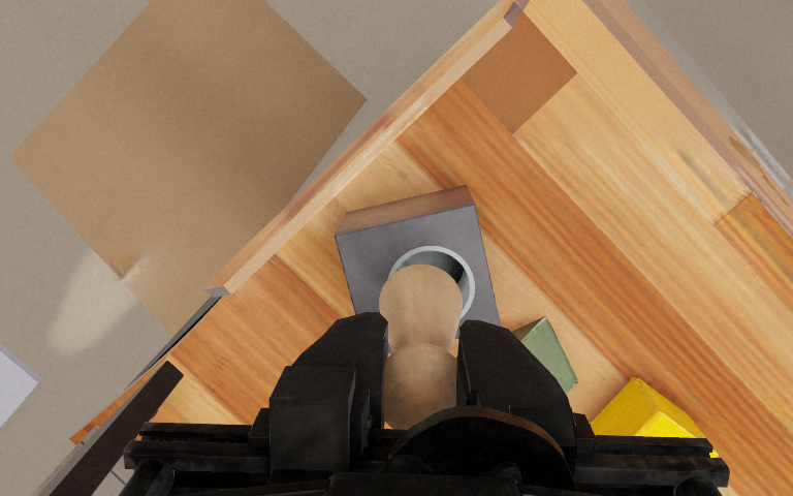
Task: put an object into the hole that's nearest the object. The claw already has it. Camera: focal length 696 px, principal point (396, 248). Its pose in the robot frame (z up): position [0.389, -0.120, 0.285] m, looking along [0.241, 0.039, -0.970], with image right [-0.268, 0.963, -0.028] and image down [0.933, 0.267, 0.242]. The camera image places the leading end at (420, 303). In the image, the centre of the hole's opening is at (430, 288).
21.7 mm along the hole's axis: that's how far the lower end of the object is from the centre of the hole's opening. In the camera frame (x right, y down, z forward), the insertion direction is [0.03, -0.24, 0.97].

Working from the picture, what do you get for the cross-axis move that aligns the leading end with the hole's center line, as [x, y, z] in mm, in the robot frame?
[1.3, 3.8, 0.0]
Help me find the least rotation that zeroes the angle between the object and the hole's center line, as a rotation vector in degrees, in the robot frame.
[1, -3, 0]
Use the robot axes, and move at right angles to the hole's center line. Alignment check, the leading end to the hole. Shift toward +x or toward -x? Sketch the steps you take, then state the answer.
Move to the right ≈ 3.2 mm, along [-0.32, 0.95, 0.00]
Move away from the viewer ≈ 2.4 mm, along [0.95, 0.32, 0.00]
x: 3.2 × -0.32 + 2.4 × 0.95 = 1.3 mm
=> +x
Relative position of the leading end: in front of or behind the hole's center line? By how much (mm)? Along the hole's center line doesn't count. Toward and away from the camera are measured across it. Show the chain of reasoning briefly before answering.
Leading end at (420, 303), hole at (430, 288)
Gap along the axis ≈ 21.7 mm
Pushed straight in, it lands at (420, 281)
Its miss has a component of 7.4 px toward the viewer
Scale that way ≈ 3.04 px/mm
Offset = 7.4 / 3.04 = 2.4 mm
=> 2.4 mm in front
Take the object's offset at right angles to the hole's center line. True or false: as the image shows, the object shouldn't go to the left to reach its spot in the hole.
True
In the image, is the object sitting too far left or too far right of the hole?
Left
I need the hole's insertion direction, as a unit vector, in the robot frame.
[0.00, 0.00, -1.00]
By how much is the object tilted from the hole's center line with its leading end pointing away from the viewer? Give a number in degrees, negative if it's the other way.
-3
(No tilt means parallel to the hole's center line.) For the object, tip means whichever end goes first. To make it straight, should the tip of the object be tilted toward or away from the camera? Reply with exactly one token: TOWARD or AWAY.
AWAY
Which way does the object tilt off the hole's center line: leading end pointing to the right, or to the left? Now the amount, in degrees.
0 deg
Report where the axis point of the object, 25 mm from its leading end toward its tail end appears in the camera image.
(421, 340)
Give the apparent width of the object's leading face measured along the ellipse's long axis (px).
83
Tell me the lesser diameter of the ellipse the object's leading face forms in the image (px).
77
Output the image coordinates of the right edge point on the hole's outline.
(470, 287)
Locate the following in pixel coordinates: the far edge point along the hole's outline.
(432, 325)
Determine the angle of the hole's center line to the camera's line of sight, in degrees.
17
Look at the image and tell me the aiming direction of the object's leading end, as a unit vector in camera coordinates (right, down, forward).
[0.03, -0.29, 0.96]
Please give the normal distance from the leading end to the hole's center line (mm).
4.0
